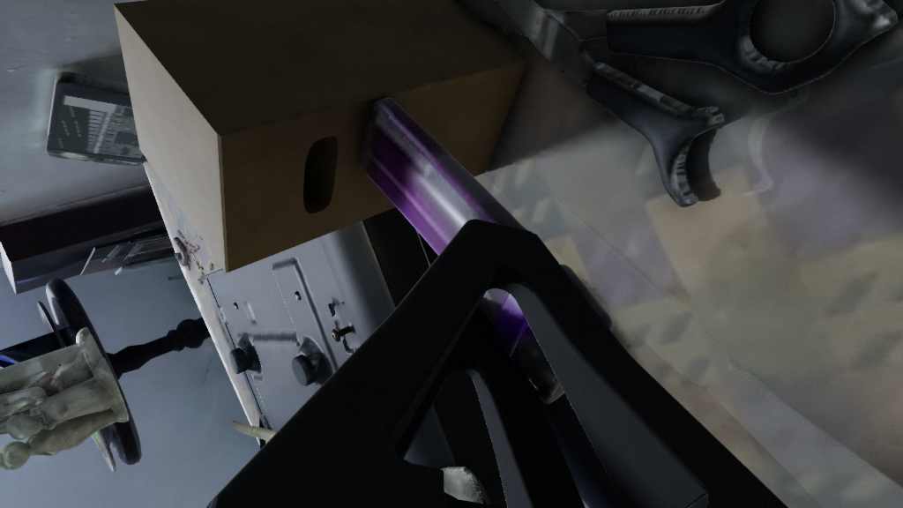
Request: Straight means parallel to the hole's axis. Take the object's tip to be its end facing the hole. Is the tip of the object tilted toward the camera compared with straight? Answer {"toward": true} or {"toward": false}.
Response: {"toward": false}
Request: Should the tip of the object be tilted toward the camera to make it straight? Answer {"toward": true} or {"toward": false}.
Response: {"toward": true}
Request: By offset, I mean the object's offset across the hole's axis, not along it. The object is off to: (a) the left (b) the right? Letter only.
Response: b
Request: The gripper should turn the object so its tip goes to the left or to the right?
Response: So the tip goes to the left.
